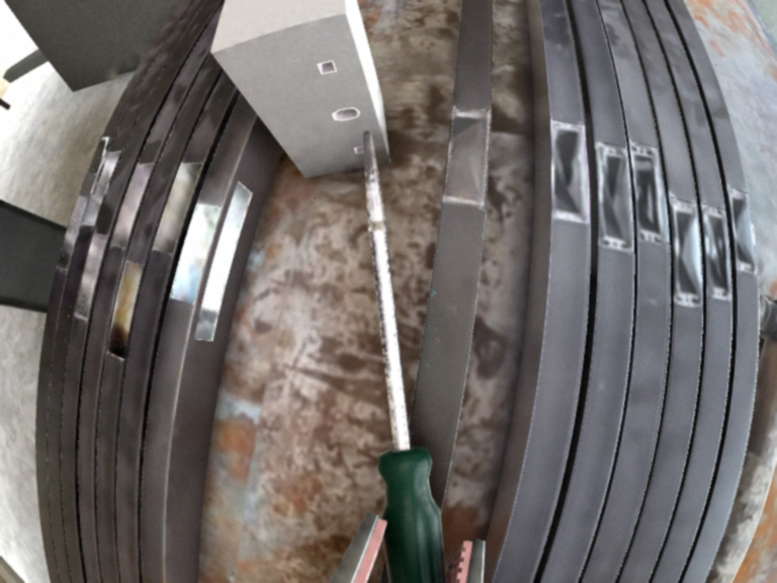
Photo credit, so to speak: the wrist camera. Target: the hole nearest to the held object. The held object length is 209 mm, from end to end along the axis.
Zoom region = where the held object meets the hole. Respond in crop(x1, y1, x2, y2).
crop(310, 80, 420, 190)
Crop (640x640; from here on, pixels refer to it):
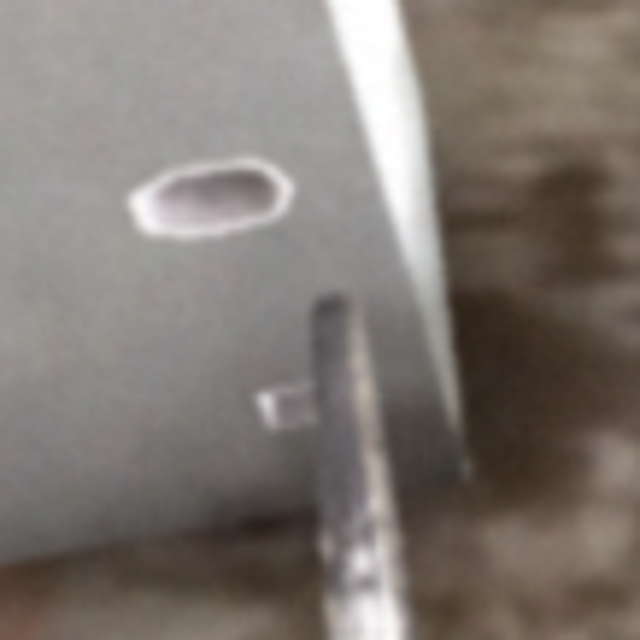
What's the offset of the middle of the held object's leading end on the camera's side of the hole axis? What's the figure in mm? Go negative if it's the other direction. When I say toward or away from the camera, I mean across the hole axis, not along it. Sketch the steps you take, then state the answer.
Leading end at (334, 297), hole at (212, 199)
Gap along the axis ≈ 12.5 mm
Pushed straight in, it lands at (322, 167)
Its miss has a component of 22.8 px nearer to the camera
Scale that way ≈ 7.97 px/mm
Offset = 22.8 / 7.97 = 2.9 mm
So: 2.9
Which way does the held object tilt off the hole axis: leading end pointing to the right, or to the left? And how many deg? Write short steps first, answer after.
Leading end at (334, 297)
20 mm back along its center line: (359, 524)
If it were straight, that would be at (356, 529)
The difference has a component of 3.0 px to the right
At about 14.59 px/mm, that's 3.0 / 14.59 = 0.2 mm
Its back end leans asin(0.2 / 20) = 1° that way, so its leading end points to the left
So: left, 1°
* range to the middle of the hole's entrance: 17.3 cm
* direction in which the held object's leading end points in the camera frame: [-0.11, -0.97, 0.22]
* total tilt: 2°
